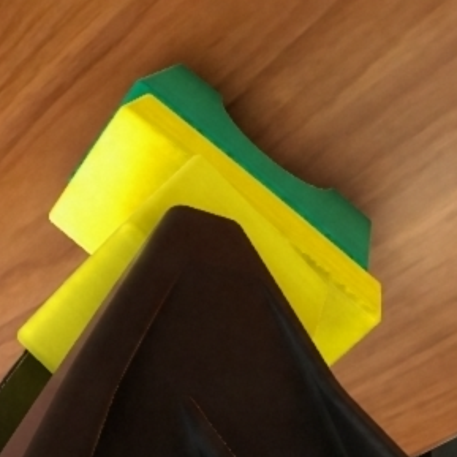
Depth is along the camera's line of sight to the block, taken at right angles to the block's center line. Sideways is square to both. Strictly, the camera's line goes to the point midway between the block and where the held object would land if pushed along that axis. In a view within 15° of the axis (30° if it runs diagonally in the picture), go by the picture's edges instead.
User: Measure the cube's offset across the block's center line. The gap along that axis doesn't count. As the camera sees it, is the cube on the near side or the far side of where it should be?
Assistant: the near side

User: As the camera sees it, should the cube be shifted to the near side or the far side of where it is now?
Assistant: the far side

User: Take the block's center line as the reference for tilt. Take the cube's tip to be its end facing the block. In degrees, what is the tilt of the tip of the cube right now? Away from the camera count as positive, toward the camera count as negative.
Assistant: -5°

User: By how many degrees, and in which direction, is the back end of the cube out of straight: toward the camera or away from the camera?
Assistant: 5°, away from the camera

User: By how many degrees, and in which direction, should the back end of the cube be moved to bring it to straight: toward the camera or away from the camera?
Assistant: 5°, toward the camera

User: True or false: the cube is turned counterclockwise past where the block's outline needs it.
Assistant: False
